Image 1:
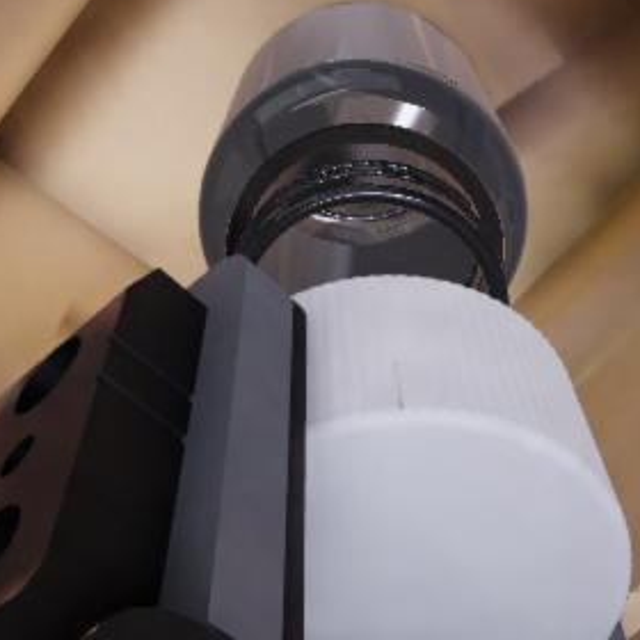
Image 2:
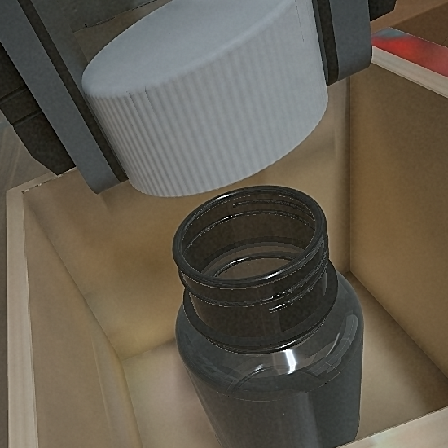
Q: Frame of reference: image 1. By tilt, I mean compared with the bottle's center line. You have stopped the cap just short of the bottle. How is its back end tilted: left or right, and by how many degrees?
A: Right, 3°
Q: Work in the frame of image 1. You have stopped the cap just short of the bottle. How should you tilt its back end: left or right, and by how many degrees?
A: Left, 3°
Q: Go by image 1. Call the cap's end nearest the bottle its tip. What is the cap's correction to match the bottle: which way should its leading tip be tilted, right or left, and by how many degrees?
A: Right, 3 degrees
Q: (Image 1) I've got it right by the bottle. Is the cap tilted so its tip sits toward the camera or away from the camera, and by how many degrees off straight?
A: Tip toward the camera, 6°
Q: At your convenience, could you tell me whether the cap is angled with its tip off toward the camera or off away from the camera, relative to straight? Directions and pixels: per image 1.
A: Toward
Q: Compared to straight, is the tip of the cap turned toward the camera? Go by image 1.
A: Yes
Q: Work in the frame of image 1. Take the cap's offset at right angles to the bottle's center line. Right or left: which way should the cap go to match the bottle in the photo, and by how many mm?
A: Left, 0.7 mm
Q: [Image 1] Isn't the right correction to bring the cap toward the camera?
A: Yes
